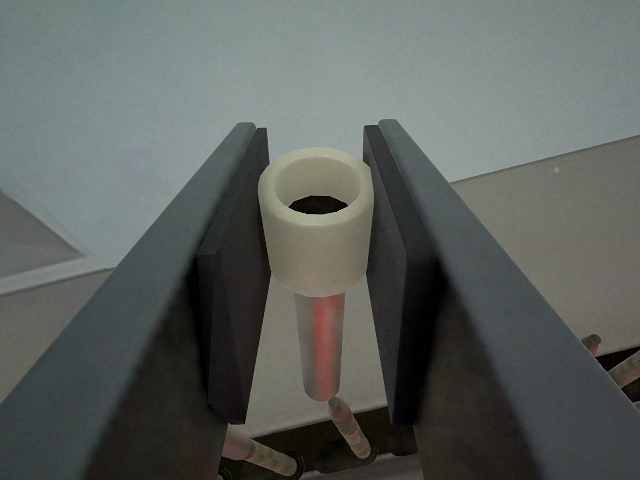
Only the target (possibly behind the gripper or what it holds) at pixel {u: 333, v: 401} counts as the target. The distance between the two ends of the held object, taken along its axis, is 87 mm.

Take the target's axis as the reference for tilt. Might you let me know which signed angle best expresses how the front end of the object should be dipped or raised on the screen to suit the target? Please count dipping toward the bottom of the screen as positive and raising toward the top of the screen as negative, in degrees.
-9°
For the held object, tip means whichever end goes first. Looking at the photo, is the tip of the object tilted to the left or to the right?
To the left.
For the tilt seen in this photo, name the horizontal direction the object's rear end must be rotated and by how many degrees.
Left, 8°
